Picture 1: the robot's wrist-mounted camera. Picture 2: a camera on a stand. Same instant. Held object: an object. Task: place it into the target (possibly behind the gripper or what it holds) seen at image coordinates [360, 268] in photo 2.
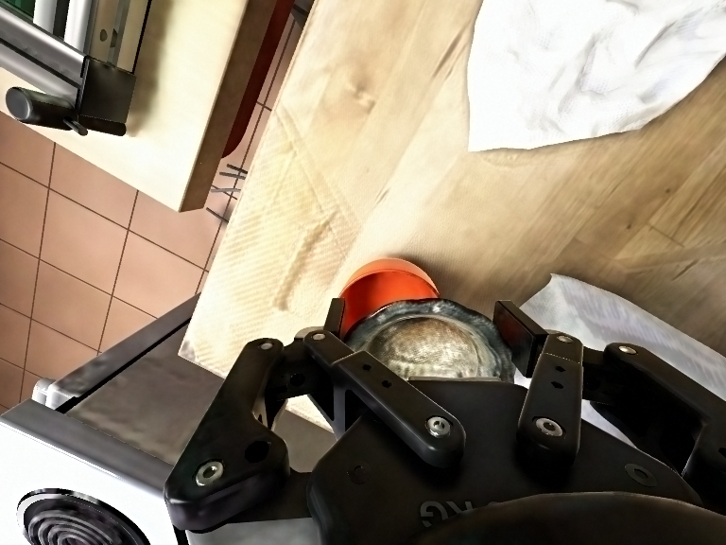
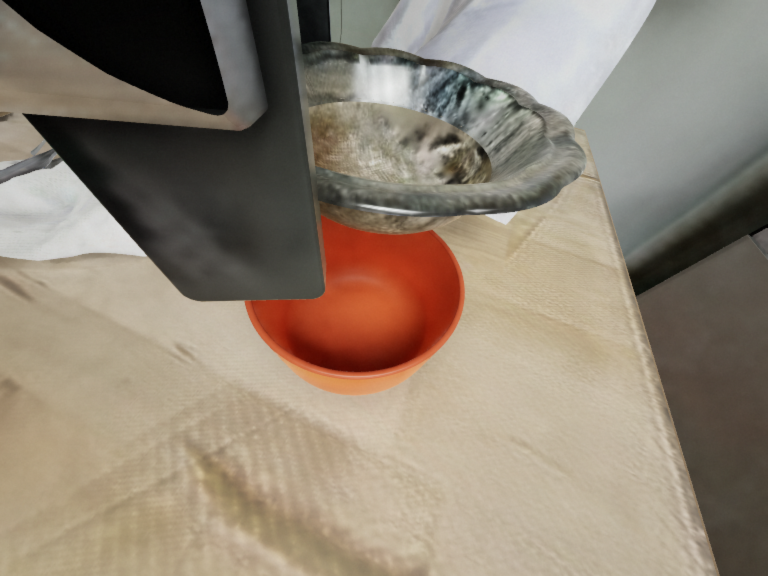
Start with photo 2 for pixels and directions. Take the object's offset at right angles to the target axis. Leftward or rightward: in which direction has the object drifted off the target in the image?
Rightward
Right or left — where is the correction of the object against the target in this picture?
Left
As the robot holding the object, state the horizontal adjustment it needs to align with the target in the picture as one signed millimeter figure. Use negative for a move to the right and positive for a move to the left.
+4.9 mm
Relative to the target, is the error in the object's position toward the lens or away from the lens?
Away from the lens
